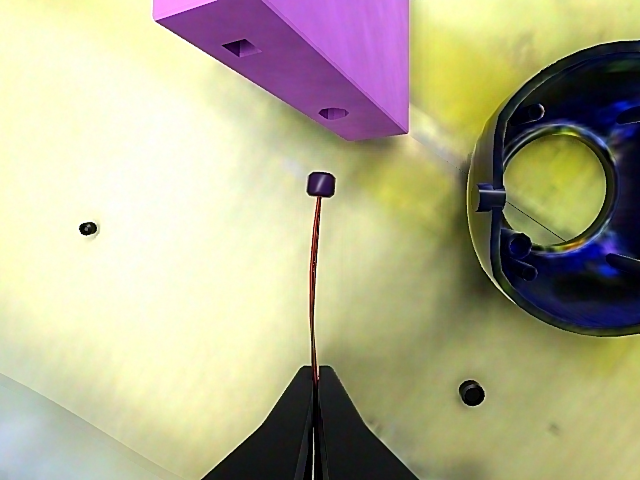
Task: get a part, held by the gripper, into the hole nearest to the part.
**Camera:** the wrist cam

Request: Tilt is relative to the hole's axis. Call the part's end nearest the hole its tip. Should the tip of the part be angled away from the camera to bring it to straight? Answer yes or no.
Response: yes

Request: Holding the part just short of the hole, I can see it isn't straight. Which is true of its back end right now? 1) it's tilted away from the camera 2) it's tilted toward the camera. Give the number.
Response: 1

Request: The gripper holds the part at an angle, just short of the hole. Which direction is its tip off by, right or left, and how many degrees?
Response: Right, 3 degrees

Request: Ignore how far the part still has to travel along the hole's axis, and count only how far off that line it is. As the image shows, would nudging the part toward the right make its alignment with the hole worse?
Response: No

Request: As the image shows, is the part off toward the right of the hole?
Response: No
